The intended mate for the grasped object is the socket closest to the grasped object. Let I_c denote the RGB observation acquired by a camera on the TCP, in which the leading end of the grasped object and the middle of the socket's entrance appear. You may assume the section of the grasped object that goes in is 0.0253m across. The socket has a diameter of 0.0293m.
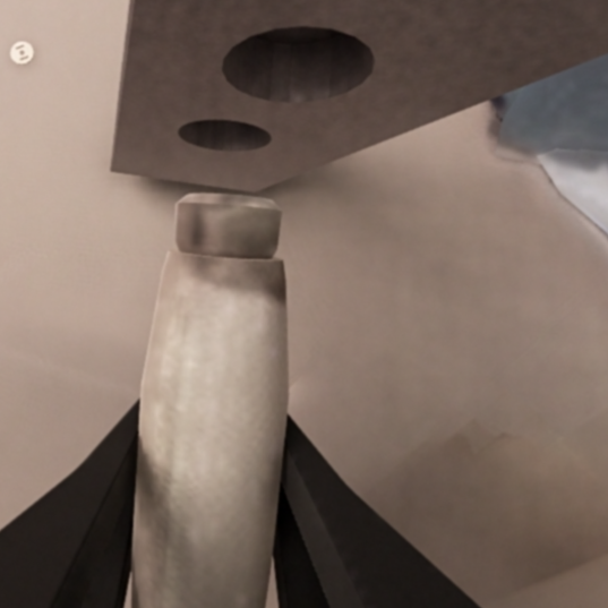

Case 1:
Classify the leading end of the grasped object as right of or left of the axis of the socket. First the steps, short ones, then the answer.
Leading end at x=229, y=198, socket at x=294, y=71
Gap along the axis ≈ 25.5 mm
Pushed straight in, it lands at x=239, y=82
Its miss has a component of 54.5 px left
Scale that way ≈ 4.84 px/mm
Offset = 54.5 / 4.84 = 11.3 mm
Answer: left
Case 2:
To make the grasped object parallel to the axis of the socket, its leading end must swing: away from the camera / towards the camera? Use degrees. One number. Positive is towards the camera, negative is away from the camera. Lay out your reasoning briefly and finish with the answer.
Leading end at x=229, y=198
50 mm back along its center line: x=211, y=430
If it were straight, that would be at x=209, y=440
The difference has a component of 9.2 px away from the camera
At about 2.14 px/mm, that's 9.2 / 2.14 = 4.3 mm
Its back end leans asin(4.3 / 50) = 5° that way, so its leading end points towards the camera
Answer: -5
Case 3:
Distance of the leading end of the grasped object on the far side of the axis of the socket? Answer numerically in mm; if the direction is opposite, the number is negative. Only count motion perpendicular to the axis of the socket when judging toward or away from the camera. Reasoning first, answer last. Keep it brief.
Leading end at x=229, y=198, socket at x=294, y=71
Gap along the axis ≈ 25.5 mm
Pushed straight in, it lands at x=239, y=82
Its miss has a component of 12.4 px away from the camera
Scale that way ≈ 2.34 px/mm
Offset = 12.4 / 2.34 = 5.3 mm
Answer: 5.3
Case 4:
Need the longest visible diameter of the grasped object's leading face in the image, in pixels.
101 px
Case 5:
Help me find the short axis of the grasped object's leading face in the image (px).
9 px
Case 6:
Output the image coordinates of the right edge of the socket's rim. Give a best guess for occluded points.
x=371, y=73
